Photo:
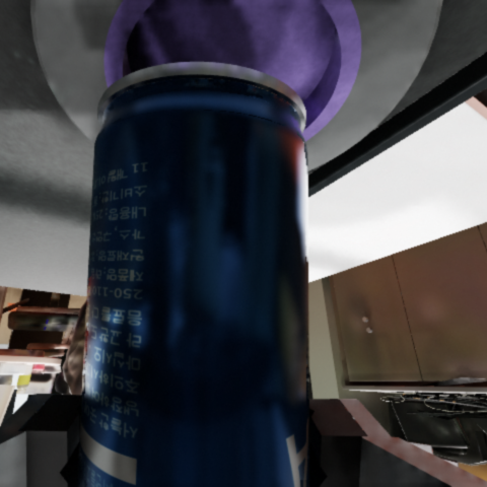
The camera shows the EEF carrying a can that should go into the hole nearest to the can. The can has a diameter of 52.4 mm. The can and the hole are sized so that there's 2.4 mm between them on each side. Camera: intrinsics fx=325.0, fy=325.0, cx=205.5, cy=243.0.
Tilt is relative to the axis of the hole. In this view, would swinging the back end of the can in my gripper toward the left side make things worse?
Yes
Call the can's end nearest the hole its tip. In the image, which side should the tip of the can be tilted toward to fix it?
Left
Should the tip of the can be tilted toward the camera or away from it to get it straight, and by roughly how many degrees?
Away from the camera, 19°
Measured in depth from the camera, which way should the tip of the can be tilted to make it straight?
Away from the camera
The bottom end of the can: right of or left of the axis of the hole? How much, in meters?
0.0074 m left
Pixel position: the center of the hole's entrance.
(229, 91)
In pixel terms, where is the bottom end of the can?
(202, 123)
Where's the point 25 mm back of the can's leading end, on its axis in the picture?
(200, 218)
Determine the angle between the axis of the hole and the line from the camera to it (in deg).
41
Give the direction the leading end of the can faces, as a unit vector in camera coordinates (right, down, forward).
[0.02, -1.00, 0.08]
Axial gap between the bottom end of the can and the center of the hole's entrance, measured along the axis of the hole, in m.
0.0113 m
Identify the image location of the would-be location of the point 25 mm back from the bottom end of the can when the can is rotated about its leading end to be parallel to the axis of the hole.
(201, 207)
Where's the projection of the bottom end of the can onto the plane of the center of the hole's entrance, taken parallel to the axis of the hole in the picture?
(202, 92)
